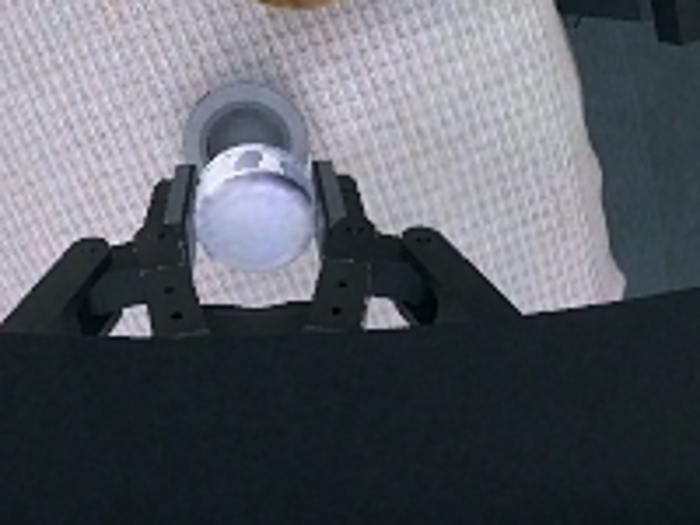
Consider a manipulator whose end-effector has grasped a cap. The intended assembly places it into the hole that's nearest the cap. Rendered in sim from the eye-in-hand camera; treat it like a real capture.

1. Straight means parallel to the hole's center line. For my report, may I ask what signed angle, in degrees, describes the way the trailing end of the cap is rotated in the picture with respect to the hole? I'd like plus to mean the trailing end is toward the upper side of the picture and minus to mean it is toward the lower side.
-13°

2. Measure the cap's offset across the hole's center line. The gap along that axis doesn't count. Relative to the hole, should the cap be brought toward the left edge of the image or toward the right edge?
It should be brought toward the left edge.

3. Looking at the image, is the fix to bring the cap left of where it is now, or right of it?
The fix is to bring it left.

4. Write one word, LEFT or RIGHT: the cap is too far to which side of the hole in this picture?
RIGHT

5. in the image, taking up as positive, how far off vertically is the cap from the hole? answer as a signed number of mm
+12.4 mm

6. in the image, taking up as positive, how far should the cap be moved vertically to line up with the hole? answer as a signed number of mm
-12.4 mm

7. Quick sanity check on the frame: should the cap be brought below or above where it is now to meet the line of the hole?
Below
